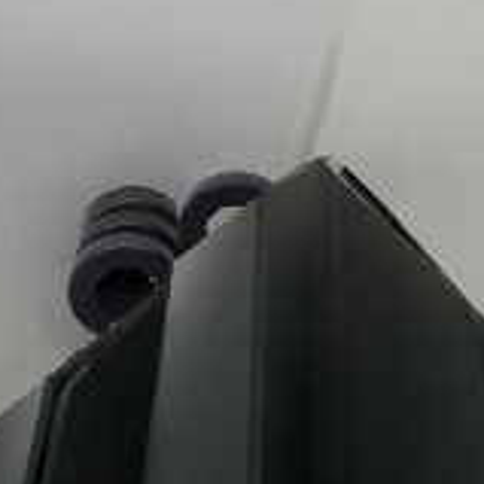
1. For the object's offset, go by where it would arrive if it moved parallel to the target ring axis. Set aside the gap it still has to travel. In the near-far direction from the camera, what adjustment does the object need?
Move it farther from the camera.
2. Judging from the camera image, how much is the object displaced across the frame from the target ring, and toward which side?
9.4 mm toward the right
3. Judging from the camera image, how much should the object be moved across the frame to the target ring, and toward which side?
9.4 mm toward the left
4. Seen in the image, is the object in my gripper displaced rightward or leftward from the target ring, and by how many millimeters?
Rightward, 9.4 mm
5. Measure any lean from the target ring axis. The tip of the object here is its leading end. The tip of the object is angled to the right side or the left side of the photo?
It is angled to the right side.
